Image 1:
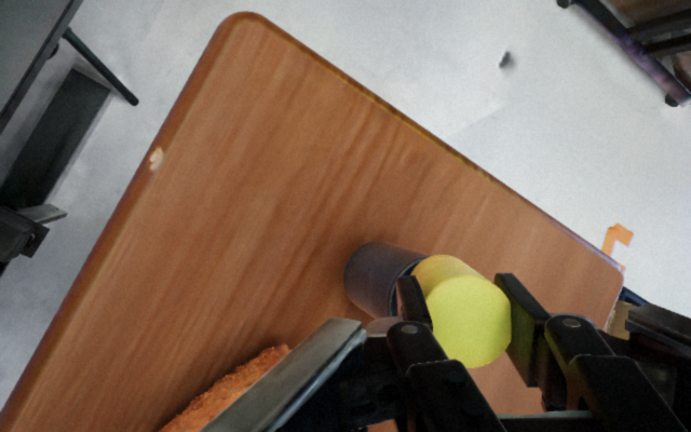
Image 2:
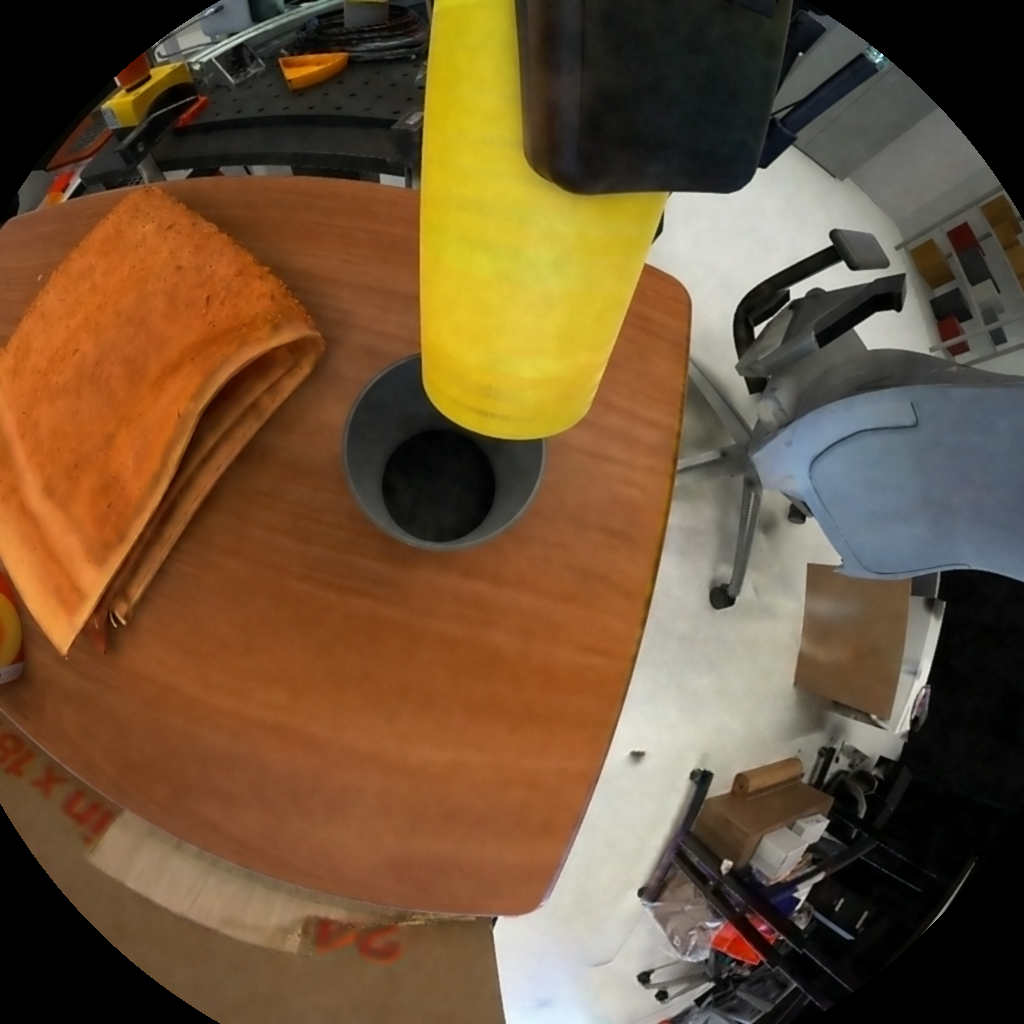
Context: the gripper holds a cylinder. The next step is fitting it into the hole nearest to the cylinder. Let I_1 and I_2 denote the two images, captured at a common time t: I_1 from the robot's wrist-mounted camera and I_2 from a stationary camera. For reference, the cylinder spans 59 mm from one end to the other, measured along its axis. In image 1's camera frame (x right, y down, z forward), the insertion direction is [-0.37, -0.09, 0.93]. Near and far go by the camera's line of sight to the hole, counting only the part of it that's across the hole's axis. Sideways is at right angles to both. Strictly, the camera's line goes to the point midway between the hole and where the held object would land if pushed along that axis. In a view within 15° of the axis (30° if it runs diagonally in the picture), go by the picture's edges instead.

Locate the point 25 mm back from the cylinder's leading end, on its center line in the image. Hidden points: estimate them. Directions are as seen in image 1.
(450,299)
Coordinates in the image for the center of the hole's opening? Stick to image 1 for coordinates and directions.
(429,301)
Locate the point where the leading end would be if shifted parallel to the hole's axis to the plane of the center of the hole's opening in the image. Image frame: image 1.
(420,278)
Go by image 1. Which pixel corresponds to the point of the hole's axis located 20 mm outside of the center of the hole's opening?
(453,312)
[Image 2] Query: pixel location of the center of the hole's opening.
(445,444)
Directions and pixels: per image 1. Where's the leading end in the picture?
(441,287)
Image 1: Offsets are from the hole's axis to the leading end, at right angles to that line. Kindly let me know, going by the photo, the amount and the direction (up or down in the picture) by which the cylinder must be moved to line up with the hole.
Down, 8.1 mm
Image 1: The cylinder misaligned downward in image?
No
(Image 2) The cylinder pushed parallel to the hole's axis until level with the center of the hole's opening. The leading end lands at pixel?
(492,409)
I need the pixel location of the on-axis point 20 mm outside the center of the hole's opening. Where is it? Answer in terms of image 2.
(450,414)
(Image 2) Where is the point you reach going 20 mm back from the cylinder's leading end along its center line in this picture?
(527,272)
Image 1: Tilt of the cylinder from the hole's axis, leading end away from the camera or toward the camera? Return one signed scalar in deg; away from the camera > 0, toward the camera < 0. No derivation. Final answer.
25
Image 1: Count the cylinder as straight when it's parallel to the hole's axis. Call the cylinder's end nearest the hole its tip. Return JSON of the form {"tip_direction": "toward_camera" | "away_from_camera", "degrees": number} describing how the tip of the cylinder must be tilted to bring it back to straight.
{"tip_direction": "toward_camera", "degrees": 25}
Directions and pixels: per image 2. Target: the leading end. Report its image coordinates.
(509,375)
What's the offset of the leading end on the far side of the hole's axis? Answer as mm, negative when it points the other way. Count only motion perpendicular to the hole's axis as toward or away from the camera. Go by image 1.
-9.9
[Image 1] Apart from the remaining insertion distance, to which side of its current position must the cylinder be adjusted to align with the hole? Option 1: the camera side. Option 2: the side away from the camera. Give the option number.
2
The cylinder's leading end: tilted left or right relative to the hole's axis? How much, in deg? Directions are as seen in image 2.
10° right
